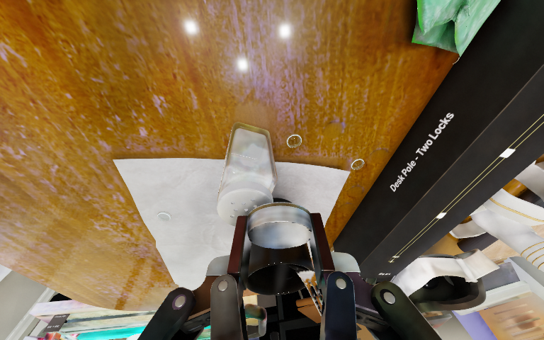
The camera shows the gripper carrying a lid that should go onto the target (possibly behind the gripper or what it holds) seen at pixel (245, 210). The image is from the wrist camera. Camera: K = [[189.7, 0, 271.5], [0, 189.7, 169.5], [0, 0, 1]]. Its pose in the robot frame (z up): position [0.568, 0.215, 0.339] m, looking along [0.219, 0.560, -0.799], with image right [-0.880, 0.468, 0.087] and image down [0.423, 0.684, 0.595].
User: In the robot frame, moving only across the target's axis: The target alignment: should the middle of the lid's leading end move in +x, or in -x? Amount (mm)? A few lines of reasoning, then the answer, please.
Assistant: Move right ≈ -23.0 mm, along [-0.89, 0.46, 0.00]
Move away from the camera ≈ -1.0 mm, along [0.46, 0.89, 0.00]
x: -23.0 × -0.89 + -1.0 × 0.46 = 20.0 mm
Final answer: +x, 20.0 mm

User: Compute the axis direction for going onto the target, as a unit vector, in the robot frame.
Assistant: [0.00, 0.00, -1.00]

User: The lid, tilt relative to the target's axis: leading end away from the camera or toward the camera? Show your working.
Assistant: If it were straight, the lid would be seen about 52° from end-on
It's seen about 62° from end-on
Its back end leans 62 - 52 = 10° away from the camera, so its leading end points toward the camera
Final answer: Toward

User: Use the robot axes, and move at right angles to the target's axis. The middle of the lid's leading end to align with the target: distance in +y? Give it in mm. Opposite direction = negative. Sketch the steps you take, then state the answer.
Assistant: Move right ≈ -23.0 mm, along [-0.89, 0.46, 0.00]
Move away from the camera ≈ -1.0 mm, along [0.46, 0.89, 0.00]
y: -23.0 × 0.46 + -1.0 × 0.89 = -11.5 mm
Final answer: -11.5

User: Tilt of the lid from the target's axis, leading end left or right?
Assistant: Right

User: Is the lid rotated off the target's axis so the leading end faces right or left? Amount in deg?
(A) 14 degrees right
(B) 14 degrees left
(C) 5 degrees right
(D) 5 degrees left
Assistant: C

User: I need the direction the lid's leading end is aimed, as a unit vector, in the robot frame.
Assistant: [-0.16, -0.13, -0.98]

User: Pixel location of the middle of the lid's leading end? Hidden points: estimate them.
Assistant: (279, 219)

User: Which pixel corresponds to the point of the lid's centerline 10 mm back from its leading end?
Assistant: (279, 233)

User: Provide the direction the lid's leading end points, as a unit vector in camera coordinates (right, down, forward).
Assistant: [-0.01, -0.74, 0.68]

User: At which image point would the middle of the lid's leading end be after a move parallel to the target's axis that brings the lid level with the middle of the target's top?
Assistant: (277, 209)
